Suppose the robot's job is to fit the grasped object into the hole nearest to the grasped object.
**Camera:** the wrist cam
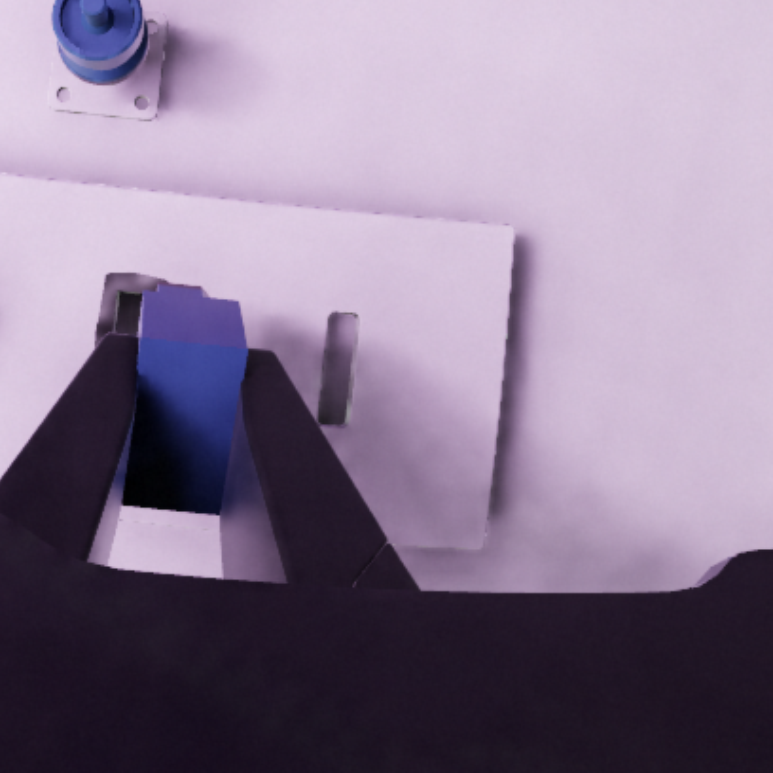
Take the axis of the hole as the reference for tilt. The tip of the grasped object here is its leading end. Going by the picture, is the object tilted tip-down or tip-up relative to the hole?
tip-up

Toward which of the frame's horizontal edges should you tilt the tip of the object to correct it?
Toward the bottom edge

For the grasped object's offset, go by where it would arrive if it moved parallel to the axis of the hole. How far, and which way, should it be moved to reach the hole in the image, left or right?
5.5 mm left

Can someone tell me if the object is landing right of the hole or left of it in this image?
It's landing right of it.

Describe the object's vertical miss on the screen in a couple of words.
Too far up

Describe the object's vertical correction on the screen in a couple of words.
Move it down
